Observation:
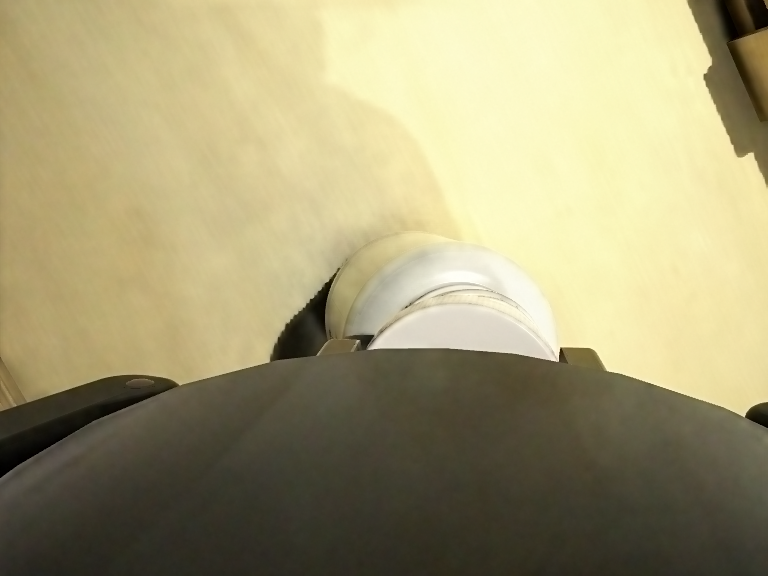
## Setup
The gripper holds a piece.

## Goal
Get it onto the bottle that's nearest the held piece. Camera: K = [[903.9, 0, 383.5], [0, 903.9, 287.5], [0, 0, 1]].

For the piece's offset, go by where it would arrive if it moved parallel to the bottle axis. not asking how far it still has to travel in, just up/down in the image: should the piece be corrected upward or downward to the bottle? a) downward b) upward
a

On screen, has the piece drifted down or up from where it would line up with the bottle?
Up

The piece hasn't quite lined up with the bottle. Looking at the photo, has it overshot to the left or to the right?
It has overshot to the left.

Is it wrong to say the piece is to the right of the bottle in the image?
Yes

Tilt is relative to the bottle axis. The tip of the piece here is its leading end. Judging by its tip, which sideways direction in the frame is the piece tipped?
Right
